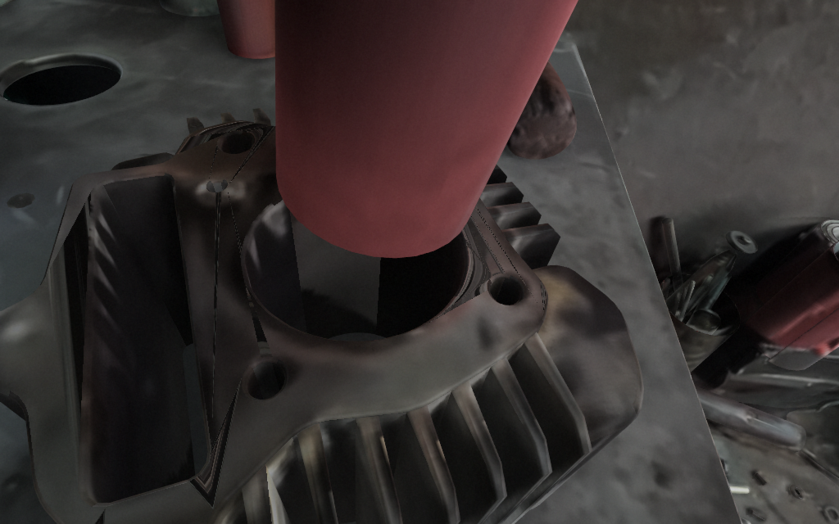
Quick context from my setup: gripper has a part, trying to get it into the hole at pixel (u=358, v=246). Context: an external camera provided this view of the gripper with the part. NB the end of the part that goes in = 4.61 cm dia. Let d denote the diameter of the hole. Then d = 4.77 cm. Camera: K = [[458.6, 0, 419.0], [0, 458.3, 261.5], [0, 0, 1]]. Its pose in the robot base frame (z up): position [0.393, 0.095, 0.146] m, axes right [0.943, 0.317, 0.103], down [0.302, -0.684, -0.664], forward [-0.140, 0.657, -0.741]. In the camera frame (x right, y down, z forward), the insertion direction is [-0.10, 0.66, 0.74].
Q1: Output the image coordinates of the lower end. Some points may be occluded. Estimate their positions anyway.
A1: (378, 180)

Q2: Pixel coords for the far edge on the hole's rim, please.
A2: (361, 178)

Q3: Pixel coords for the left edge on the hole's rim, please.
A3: (245, 242)

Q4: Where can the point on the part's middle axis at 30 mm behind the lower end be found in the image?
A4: (406, 61)

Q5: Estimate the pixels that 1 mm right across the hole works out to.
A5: 4.6

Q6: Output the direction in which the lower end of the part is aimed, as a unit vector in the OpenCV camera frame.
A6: [-0.24, 0.60, 0.77]

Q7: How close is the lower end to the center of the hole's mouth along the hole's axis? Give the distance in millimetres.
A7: 6 mm

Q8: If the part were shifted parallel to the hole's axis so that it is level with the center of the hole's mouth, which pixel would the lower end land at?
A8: (377, 198)

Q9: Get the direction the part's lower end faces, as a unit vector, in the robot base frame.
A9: [-0.16, 0.02, -0.99]

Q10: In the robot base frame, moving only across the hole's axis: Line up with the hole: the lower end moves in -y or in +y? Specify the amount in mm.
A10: -y, 17 mm

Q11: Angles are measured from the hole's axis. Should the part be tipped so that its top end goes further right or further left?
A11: left

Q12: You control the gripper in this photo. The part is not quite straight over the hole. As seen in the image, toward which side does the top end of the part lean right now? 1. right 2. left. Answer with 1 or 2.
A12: 1

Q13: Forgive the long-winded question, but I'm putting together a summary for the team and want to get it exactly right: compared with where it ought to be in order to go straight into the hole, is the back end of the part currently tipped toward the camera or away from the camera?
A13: Toward

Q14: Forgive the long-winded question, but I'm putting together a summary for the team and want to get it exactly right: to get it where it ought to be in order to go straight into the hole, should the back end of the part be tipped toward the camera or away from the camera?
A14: Away

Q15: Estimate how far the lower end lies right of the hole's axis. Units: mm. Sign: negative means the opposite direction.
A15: 4

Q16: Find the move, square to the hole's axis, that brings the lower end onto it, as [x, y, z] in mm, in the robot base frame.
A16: [2.3, -16.8, 0.0]

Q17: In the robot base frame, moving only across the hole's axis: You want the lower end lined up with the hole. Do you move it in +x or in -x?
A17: +x

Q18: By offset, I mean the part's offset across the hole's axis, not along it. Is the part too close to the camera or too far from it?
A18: Too far

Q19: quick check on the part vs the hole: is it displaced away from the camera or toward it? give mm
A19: away from the camera, 16 mm

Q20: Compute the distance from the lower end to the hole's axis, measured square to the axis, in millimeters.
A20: 17 mm
